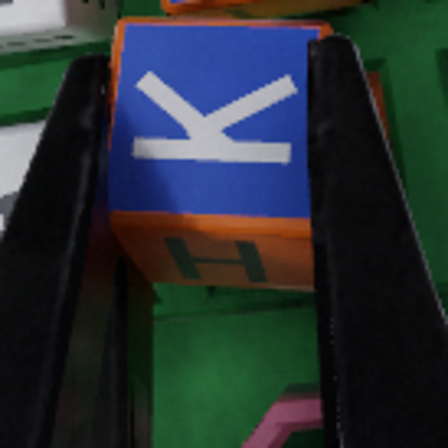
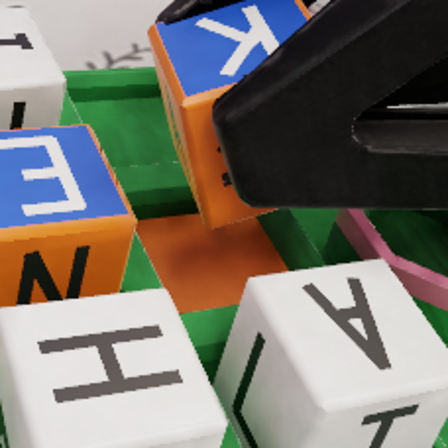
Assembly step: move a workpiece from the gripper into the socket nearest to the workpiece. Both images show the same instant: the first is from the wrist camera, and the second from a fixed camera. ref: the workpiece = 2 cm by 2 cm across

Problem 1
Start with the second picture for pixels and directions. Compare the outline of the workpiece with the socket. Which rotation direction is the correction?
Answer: Counterclockwise
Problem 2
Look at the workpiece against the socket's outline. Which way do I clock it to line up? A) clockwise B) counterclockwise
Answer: B
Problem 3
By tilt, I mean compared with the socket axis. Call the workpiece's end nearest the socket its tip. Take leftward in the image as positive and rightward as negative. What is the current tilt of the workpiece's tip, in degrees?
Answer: -21.5°
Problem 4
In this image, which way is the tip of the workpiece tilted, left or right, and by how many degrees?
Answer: Right, 21.5 degrees
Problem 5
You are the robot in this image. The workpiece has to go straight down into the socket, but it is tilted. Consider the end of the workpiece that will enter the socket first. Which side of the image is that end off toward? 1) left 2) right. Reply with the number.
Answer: 2
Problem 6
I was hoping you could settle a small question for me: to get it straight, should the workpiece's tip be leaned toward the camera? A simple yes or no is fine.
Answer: Yes
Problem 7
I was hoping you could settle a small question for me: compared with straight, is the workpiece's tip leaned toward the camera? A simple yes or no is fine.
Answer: No
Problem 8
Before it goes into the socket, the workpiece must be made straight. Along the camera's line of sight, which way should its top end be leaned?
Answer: Away from the camera
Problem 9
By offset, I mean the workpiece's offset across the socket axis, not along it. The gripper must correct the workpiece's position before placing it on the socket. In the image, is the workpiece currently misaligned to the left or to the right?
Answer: To the right
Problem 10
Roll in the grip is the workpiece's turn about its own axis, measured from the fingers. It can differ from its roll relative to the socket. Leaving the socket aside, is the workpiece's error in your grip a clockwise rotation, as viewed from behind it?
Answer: Yes
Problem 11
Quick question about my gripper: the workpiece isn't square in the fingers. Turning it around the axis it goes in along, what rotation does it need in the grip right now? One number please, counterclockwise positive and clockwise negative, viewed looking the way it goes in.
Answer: 6.1°
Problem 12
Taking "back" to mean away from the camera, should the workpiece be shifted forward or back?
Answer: back
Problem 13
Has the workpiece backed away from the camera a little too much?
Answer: No
